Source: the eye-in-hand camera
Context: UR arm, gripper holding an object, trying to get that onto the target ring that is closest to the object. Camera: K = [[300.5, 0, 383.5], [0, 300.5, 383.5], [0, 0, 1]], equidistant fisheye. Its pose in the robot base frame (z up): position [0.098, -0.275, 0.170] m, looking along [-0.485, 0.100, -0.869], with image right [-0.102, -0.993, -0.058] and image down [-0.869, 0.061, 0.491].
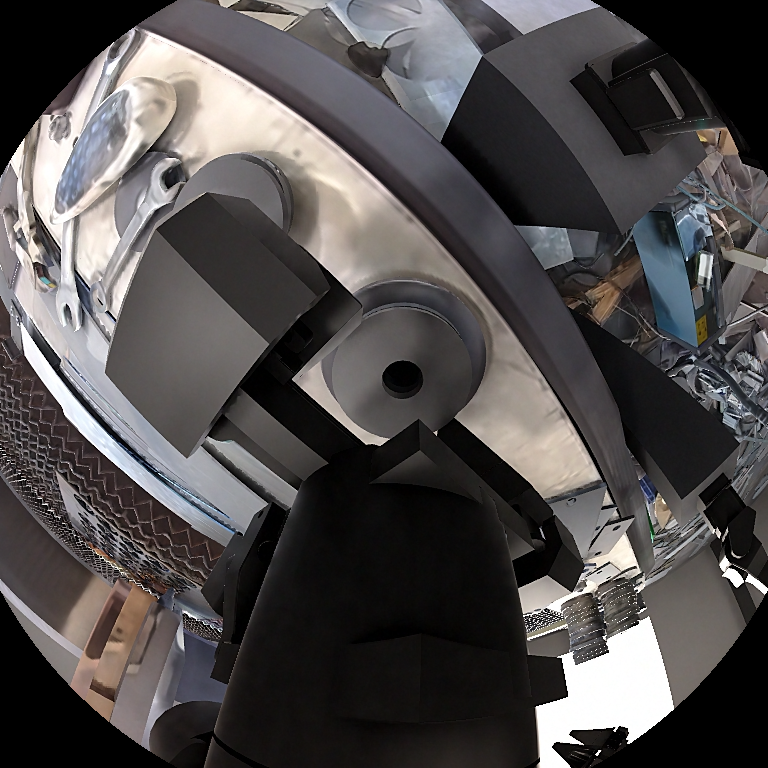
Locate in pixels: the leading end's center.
[402, 374]

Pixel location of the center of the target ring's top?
[403, 370]

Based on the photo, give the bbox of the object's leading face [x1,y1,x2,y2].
[334, 307, 468, 432]

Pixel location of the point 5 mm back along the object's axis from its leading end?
[402, 378]

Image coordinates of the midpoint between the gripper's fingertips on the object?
[405, 378]

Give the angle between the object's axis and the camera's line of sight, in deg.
22°

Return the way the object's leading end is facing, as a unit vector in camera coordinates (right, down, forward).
[0.02, -0.40, 0.92]

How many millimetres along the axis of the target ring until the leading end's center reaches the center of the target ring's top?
7 mm

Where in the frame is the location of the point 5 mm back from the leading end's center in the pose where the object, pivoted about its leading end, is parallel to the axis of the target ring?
[402, 379]

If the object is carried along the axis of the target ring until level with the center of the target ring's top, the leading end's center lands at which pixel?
[402, 369]

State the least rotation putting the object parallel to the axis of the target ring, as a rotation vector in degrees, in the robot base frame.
[-3, -6, 0]

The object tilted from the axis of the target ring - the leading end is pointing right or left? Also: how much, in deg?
left, 2°

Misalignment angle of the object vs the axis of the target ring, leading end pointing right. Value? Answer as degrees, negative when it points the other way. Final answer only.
-2

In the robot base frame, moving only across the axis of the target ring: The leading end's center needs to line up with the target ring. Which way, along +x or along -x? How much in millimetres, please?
0 mm

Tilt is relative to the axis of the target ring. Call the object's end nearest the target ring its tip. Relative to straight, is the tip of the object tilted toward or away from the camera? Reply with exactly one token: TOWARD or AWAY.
AWAY

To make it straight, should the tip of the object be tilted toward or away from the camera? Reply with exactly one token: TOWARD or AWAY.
TOWARD

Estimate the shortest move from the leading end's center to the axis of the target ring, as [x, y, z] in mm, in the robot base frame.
[-0.5, -0.5, 0.0]

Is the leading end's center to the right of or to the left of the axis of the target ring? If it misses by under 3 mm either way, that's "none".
none

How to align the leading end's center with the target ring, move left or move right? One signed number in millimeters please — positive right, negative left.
1

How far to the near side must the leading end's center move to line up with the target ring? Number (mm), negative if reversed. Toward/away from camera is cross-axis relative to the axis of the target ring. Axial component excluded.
0

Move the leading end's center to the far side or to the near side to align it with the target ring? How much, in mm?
0 mm
